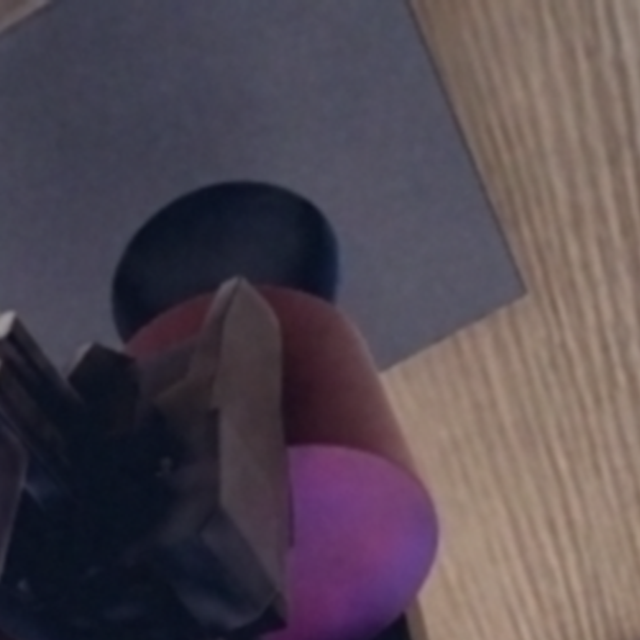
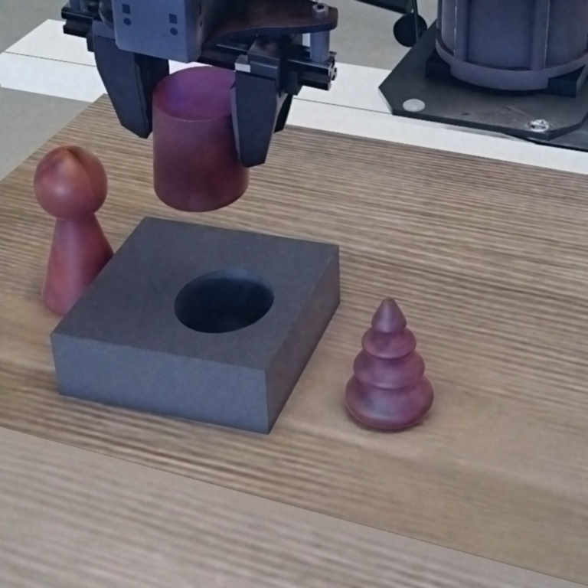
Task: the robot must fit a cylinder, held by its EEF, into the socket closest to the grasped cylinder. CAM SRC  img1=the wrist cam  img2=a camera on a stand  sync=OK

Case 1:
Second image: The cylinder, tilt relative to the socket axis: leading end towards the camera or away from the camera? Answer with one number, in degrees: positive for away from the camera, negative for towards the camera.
3
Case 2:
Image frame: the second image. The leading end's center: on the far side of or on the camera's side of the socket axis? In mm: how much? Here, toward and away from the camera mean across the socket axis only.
Camera's side, 0.6 mm
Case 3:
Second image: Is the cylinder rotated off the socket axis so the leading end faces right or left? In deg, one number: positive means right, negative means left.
-5
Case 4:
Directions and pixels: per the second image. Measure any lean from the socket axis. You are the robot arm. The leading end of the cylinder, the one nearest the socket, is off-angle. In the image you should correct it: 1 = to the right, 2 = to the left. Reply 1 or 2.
1
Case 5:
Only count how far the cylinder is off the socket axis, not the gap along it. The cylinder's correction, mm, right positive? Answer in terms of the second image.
5.3 mm
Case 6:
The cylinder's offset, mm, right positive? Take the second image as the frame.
-5.3 mm
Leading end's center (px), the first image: (233, 398)
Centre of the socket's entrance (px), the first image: (228, 289)
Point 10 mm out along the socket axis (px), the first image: (233, 307)
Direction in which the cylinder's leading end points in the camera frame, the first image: [-0.18, -0.58, 0.79]
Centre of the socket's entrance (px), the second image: (224, 299)
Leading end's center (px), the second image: (201, 183)
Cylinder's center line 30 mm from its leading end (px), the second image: (202, 114)
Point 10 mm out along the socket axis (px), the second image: (222, 279)
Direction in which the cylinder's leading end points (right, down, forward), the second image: [-0.05, 0.79, 0.60]
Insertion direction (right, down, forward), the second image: [0.03, 0.83, 0.56]
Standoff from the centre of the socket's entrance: 55.0 mm
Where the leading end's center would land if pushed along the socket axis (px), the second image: (211, 301)
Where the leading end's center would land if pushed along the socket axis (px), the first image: (204, 275)
